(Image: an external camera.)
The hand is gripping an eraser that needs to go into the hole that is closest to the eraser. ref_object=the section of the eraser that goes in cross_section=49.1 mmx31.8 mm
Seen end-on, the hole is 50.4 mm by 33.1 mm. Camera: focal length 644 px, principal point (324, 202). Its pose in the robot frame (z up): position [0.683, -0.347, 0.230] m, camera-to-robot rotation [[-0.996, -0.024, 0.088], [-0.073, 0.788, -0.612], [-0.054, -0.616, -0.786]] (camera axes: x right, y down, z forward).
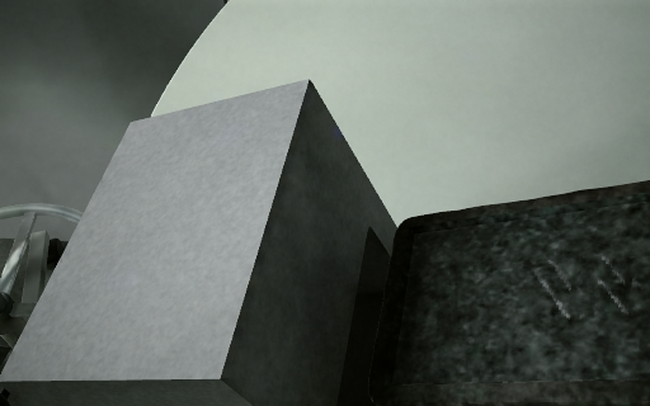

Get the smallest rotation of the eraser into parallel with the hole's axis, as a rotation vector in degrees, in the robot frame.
[0, -3, 0]

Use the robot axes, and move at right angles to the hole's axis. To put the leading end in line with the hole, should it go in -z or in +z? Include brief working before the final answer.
Move down in the image ≈ 1.1 mm, along [-0.08, 0.90, -0.44]
Move away from the camera ≈ 4.9 mm, along [-0.38, -0.43, -0.82]
z: 1.1 × -0.44 + 4.9 × -0.82 = -4.5 mm
Answer: -z

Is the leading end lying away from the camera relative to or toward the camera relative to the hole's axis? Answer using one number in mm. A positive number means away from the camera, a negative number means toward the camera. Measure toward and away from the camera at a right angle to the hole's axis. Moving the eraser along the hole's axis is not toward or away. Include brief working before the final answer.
Leading end at (405, 337), hole at (379, 342)
Gap along the axis ≈ 8.8 mm
Pushed straight in, it lands at (371, 338)
Its miss has a component of 7.8 px toward the camera
Scale that way ≈ 1.58 px/mm
Offset = 7.8 / 1.58 = 4.9 mm
Answer: -4.9

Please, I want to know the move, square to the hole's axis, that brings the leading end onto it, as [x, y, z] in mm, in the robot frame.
[-2.0, -1.2, -4.5]

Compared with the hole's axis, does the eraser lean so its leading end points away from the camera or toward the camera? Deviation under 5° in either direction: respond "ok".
ok

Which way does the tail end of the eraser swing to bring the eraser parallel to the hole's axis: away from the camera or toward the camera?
Away

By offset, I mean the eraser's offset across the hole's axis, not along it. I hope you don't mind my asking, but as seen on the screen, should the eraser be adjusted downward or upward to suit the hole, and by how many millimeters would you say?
Downward, 1.1 mm

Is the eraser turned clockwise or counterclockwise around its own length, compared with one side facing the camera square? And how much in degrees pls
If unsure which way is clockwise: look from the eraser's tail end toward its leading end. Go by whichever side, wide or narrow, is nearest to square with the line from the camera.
Clockwise, 31°

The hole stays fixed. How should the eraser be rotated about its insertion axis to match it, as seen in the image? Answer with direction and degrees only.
counterclockwise 3 degrees

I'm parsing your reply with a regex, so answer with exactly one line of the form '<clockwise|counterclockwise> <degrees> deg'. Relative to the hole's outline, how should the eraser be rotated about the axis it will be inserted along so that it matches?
counterclockwise 3 deg

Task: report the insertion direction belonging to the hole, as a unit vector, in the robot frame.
[0.92, -0.10, -0.38]
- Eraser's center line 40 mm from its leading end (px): (584, 326)
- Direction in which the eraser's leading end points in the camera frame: [-0.87, 0.16, 0.47]
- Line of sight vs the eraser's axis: 67°
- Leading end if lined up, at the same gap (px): (413, 341)
